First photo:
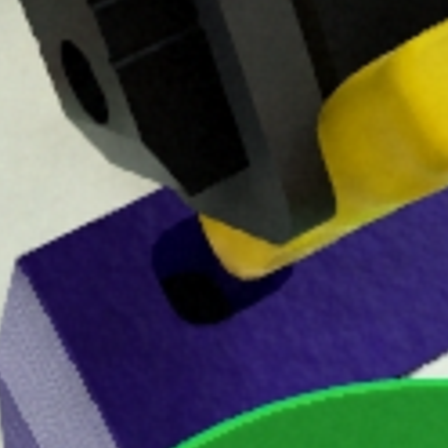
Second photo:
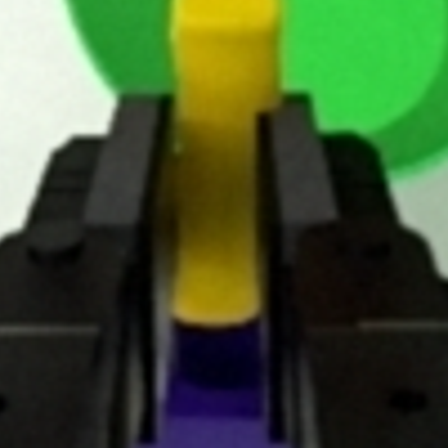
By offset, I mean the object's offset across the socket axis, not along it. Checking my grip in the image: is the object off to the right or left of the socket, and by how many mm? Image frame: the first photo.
Right, 1.3 mm
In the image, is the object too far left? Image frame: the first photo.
No
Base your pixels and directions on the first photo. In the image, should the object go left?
Yes
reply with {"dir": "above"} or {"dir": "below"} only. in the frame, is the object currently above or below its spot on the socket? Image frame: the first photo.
{"dir": "above"}
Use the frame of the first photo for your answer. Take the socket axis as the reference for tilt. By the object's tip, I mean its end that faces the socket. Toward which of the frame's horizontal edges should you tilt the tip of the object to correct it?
Toward the bottom edge
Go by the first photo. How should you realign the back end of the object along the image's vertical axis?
Tilt it up
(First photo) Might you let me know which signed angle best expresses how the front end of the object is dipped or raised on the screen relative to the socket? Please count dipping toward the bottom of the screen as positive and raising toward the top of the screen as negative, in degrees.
-4.6°
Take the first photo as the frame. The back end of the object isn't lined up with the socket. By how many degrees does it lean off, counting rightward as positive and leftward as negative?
+4.3°
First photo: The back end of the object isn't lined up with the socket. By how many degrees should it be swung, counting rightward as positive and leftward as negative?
-4.3°
